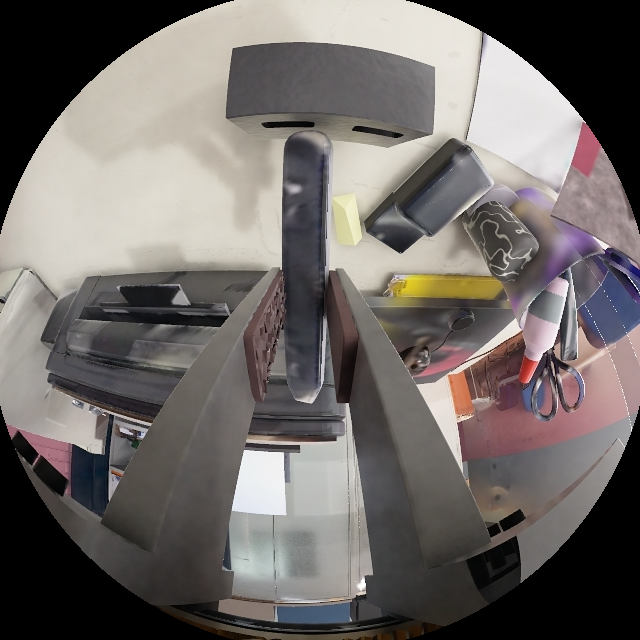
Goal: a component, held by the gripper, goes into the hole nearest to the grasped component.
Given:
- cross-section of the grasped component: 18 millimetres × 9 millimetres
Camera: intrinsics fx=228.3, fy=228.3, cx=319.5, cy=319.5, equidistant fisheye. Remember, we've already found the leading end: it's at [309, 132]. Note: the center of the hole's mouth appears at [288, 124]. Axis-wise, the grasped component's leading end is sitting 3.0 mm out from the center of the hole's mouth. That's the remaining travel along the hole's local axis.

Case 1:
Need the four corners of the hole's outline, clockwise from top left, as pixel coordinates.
[259, 122], [314, 121], [314, 127], [264, 128]

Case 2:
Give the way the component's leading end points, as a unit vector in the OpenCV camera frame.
[0.03, -0.91, -0.42]

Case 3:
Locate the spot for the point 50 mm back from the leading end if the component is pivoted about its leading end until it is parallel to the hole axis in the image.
[304, 250]

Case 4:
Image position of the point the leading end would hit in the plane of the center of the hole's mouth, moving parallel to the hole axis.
[309, 125]

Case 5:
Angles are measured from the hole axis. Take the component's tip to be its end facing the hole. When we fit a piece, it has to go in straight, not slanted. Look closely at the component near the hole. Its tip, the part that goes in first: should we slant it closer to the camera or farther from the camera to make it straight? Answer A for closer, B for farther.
A

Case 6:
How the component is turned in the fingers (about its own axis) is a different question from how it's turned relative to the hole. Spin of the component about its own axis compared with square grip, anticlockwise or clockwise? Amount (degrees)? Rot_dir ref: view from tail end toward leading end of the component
anticlockwise, 15.1°

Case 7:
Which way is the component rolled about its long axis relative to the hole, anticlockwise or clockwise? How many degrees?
anticlockwise, 17.0°

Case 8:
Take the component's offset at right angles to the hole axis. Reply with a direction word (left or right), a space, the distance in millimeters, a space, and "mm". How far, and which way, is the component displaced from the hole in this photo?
right 8.1 mm
